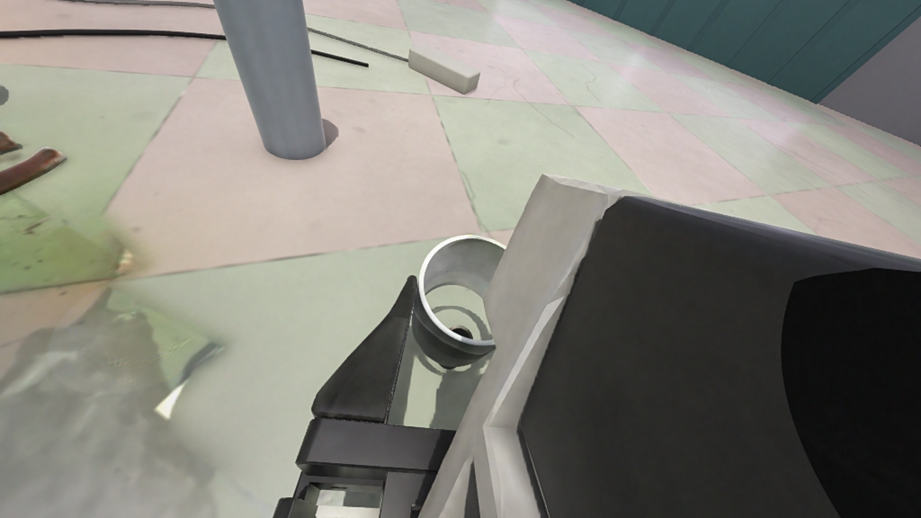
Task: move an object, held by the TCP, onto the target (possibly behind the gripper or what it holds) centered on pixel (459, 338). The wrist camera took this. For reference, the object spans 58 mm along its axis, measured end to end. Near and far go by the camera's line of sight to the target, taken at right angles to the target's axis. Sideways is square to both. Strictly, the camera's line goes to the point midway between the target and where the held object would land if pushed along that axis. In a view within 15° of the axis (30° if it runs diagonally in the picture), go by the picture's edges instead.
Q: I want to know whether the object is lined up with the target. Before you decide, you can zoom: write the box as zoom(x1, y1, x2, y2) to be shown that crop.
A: zoom(380, 250, 550, 420)
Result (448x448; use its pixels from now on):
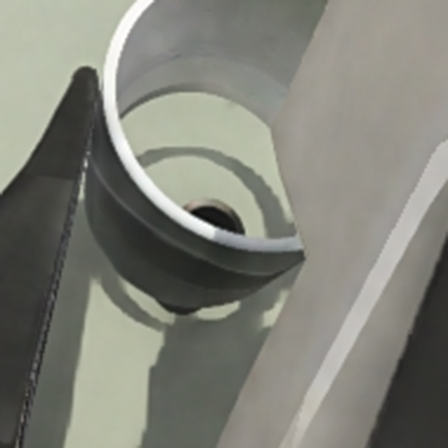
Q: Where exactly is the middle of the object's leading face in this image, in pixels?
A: (197, 188)
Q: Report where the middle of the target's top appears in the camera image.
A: (209, 232)
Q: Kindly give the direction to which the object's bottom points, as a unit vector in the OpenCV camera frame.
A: [-0.21, 0.48, 0.85]
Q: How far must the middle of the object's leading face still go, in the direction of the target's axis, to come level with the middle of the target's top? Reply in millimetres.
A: 5.6 mm
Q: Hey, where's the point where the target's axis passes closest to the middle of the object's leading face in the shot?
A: (215, 223)
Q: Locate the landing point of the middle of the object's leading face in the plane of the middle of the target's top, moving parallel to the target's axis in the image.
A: (192, 198)
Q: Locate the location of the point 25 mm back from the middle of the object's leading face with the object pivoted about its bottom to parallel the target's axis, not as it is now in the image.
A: (221, 138)
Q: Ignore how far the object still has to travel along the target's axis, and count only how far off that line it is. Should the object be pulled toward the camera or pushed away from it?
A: pulled
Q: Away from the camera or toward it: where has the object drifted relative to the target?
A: Away from it
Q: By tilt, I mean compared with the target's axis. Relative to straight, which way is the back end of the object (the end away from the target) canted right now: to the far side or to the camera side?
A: Camera side
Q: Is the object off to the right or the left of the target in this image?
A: The left
